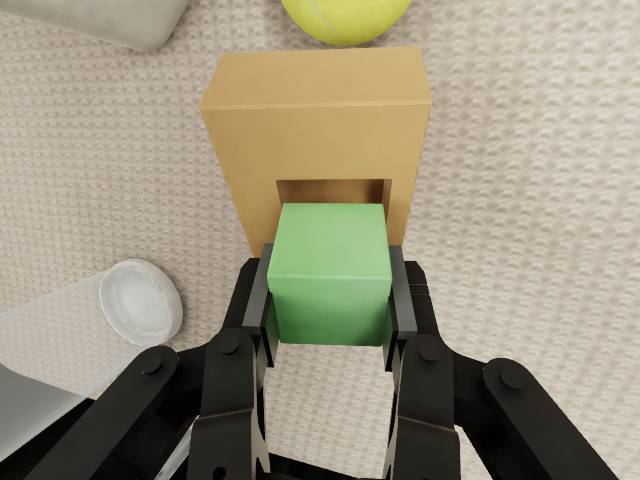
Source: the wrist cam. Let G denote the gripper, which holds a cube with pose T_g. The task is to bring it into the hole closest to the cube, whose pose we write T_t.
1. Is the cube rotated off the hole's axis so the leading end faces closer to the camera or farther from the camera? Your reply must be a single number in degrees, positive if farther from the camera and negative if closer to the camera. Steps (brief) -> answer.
If it were straight, the cube would be seen about 52° from end-on
It's seen about 42° from end-on
Its tail end leans 52 - 42 = 10° closer to the camera, so its leading end points farther from the camera
Final answer: 10

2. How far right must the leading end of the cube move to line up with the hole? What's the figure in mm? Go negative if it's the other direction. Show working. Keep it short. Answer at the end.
Leading end at (333, 239), hole at (334, 218)
Gap along the axis ≈ 7.6 mm
Pushed straight in, it lands at (333, 224)
Its miss has a component of 0.8 px left
Scale that way ≈ 2.49 px/mm
Offset = 0.8 / 2.49 = 0.3 mm
Final answer: 0.3

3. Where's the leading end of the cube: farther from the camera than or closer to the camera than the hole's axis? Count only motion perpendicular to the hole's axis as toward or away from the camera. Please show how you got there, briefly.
Leading end at (333, 239), hole at (334, 218)
Gap along the axis ≈ 7.6 mm
Pushed straight in, it lands at (333, 224)
Its miss has a component of 6.7 px farther from the camera
Scale that way ≈ 1.63 px/mm
Offset = 6.7 / 1.63 = 4.1 mm
Final answer: Farther

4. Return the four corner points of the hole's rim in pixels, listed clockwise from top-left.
(275, 179), (392, 178), (383, 249), (290, 248)

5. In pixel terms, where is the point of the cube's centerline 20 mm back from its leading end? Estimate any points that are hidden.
(331, 277)

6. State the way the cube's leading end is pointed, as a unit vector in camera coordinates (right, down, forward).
[0.06, -0.67, 0.74]

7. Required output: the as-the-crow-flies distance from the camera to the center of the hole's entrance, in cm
14.0 cm
